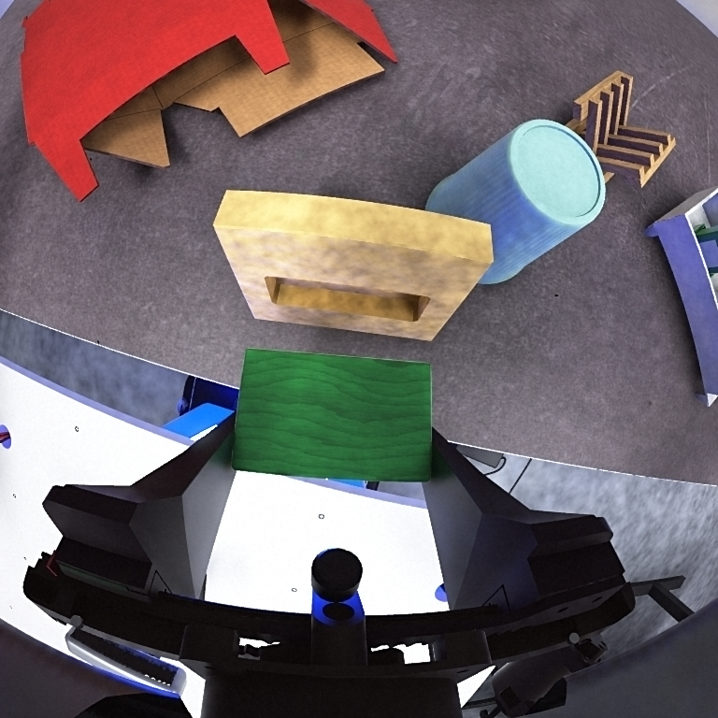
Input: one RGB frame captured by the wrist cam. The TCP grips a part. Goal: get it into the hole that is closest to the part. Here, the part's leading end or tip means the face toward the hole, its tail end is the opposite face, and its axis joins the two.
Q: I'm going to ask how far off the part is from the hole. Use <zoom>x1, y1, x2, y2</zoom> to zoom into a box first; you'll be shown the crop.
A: <zoom>150, 130, 500, 480</zoom>
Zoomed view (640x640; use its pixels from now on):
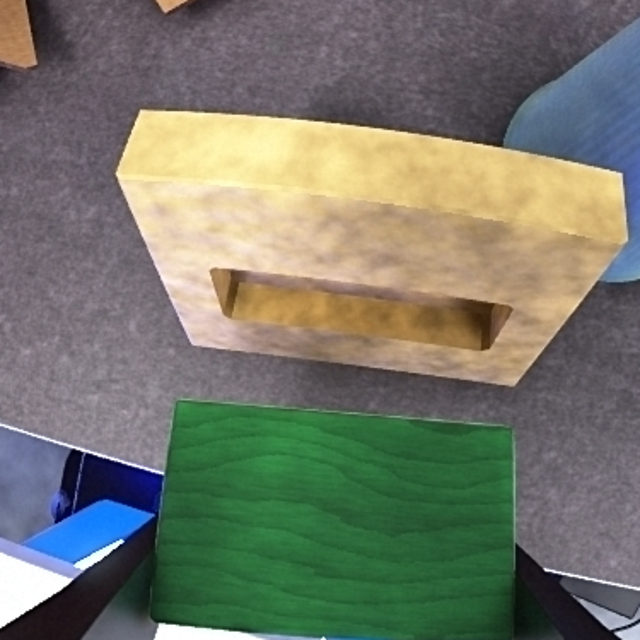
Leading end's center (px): (342, 429)
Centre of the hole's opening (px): (358, 311)
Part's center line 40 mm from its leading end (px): (331, 610)
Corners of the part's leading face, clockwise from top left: (173, 395), (515, 423), (483, 457), (193, 434)
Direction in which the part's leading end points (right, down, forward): [0.05, -0.94, 0.33]
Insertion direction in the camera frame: [0.11, -0.95, 0.29]
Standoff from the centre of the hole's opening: 34.0 mm
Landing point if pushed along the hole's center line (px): (360, 294)
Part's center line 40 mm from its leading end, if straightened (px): (320, 609)
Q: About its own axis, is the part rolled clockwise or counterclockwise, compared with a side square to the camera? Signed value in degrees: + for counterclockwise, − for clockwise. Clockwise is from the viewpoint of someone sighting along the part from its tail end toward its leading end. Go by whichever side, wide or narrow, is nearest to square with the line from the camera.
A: -2.3
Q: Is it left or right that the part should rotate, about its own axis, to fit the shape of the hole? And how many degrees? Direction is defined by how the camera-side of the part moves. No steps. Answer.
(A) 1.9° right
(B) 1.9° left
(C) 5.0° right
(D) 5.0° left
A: B
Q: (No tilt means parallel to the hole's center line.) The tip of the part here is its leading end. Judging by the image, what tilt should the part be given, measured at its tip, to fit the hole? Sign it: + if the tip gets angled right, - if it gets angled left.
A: 3.3°
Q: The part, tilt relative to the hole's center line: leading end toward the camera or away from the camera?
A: Away
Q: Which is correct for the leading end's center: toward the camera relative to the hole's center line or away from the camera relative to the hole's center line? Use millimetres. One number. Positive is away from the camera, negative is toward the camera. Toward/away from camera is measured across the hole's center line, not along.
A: -9.2
